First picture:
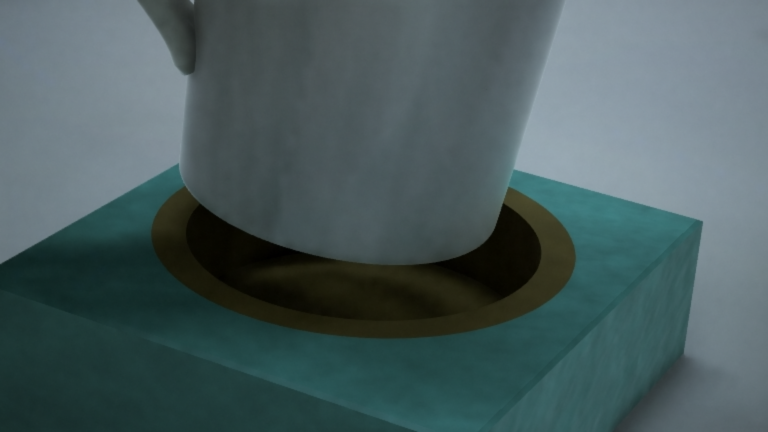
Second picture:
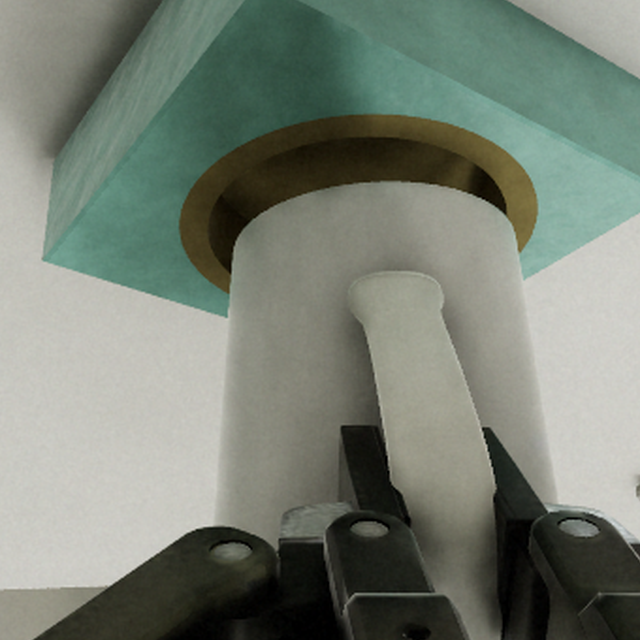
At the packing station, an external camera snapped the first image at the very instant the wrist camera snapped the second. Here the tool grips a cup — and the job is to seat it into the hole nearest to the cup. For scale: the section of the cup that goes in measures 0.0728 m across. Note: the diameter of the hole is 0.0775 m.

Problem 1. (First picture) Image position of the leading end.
(337, 192)
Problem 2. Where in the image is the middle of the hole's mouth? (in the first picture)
(364, 236)
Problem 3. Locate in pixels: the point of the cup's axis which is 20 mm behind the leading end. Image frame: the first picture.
(355, 108)
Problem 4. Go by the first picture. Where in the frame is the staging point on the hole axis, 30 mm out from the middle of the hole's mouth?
(373, 109)
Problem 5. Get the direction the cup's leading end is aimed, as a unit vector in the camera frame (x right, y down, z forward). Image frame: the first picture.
[-0.19, 0.90, 0.40]
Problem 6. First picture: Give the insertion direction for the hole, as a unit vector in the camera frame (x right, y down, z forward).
[-0.07, 0.90, 0.42]
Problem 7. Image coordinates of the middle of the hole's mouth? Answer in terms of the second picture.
(355, 234)
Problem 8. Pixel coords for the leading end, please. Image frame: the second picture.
(371, 250)
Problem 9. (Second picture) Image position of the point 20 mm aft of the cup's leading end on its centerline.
(374, 323)
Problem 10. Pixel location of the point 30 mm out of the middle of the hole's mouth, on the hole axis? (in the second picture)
(359, 335)
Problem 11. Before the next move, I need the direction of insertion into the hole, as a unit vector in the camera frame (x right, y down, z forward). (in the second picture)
[0.01, -0.91, 0.41]
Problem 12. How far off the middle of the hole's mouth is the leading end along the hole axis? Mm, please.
8.8 mm
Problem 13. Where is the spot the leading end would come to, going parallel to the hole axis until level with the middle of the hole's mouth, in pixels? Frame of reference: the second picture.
(370, 220)
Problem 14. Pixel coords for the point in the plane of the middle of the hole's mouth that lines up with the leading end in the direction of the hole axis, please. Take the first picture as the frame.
(335, 229)
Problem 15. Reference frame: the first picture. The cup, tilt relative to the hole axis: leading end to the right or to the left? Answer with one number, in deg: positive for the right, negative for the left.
-7
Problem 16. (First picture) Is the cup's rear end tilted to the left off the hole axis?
No
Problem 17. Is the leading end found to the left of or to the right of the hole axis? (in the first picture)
Left
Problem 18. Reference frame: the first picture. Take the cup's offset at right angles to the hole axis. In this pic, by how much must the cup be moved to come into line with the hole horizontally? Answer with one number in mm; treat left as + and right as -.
-6.4 mm
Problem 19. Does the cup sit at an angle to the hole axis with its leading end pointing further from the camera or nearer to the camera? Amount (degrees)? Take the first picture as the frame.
1 degree nearer
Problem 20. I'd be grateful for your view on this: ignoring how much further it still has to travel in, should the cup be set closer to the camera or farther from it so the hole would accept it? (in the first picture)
closer
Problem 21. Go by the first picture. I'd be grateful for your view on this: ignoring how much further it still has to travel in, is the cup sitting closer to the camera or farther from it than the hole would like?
farther
